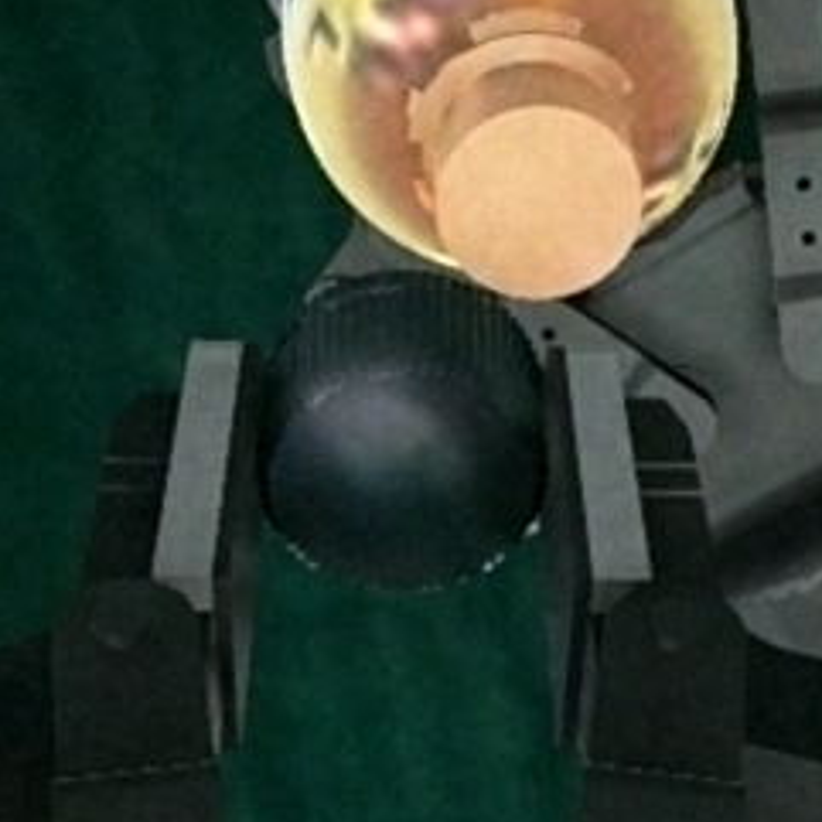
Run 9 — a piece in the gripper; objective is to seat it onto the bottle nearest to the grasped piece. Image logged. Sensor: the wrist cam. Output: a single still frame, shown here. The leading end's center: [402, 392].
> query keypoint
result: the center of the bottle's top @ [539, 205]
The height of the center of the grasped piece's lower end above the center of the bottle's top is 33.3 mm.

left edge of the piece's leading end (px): [261, 404]
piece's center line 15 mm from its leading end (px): [402, 474]
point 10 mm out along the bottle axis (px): [545, 241]
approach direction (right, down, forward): [-0.04, -0.53, 0.85]
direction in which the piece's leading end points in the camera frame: [-0.03, -0.58, 0.82]
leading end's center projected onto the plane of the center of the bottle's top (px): [399, 256]
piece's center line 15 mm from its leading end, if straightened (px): [404, 466]
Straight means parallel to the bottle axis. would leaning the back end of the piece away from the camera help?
no
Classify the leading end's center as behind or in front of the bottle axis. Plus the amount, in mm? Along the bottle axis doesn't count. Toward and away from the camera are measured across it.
behind, 4.9 mm
